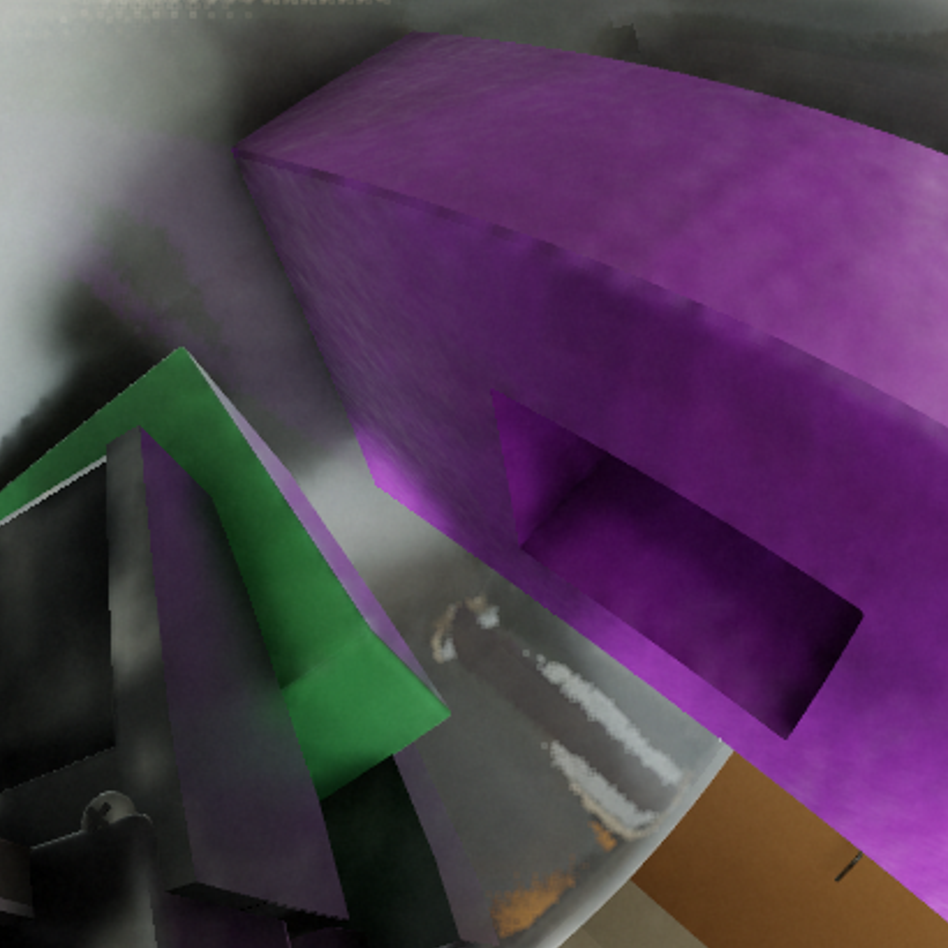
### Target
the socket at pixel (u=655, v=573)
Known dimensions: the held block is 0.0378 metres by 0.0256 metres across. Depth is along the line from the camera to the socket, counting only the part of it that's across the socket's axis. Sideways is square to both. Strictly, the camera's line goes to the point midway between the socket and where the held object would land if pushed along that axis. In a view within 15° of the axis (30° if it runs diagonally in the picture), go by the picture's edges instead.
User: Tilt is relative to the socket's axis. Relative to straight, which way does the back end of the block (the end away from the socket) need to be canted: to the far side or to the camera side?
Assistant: Camera side
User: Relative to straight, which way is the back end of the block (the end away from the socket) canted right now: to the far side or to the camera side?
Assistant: Far side
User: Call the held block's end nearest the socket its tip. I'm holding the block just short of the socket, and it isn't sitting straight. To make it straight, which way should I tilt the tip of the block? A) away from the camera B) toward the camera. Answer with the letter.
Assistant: A
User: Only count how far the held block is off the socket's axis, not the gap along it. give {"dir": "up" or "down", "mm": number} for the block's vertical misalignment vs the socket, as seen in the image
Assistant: {"dir": "up", "mm": 27.6}
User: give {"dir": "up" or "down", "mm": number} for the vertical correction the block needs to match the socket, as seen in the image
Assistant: {"dir": "down", "mm": 27.6}
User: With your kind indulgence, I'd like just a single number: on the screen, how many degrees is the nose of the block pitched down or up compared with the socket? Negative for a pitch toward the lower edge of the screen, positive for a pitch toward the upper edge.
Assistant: -8°
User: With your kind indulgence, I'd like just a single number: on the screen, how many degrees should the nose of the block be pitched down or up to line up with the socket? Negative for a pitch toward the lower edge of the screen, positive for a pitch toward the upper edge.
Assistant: +8°
